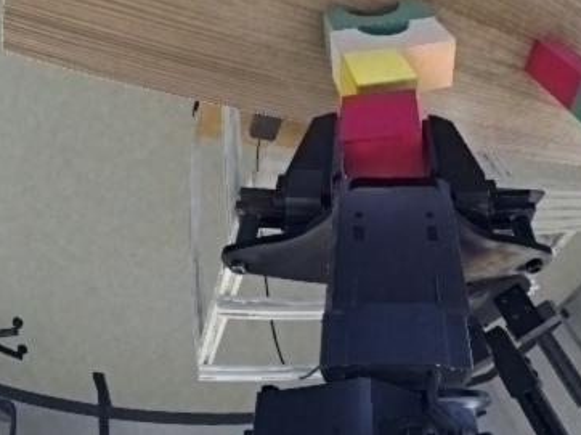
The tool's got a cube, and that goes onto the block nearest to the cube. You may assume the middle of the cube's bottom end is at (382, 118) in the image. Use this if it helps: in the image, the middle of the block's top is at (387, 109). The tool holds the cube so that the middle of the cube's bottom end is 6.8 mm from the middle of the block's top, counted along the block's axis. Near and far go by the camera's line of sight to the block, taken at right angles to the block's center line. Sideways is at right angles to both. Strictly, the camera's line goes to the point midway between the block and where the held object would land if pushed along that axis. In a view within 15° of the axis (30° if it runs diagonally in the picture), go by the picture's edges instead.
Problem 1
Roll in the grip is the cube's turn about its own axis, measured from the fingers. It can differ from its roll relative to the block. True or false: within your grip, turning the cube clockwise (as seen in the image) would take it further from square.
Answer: False
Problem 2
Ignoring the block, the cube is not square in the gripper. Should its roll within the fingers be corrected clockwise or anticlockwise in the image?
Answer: Clockwise
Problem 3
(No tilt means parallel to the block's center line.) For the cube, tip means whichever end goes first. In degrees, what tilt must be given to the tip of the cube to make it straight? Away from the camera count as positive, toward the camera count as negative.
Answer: -8°
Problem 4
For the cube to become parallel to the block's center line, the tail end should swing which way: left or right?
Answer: right
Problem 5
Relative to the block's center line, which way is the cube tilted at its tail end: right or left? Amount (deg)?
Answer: 16 deg left
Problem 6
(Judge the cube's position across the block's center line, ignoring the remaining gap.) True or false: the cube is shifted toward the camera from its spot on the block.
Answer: True
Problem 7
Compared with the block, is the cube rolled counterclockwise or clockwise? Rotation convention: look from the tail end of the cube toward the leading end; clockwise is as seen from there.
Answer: counterclockwise
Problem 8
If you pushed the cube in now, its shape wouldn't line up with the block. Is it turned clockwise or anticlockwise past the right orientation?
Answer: It's turned anticlockwise past it.
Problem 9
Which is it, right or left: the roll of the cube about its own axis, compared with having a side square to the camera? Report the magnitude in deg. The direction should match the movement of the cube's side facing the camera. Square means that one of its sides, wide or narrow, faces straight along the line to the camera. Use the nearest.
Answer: 6 deg left
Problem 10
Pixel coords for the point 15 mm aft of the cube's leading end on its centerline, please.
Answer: (383, 141)
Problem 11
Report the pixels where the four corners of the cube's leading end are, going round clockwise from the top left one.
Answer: (341, 94), (415, 87), (420, 140), (352, 146)
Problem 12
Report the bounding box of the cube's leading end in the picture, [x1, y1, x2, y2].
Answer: [341, 87, 420, 146]
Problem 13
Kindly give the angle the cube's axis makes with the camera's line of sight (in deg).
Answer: 37
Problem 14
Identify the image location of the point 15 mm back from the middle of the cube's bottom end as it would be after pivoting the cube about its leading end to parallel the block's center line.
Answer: (394, 140)
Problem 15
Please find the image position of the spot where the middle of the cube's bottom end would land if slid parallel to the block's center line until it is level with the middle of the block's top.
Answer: (377, 109)
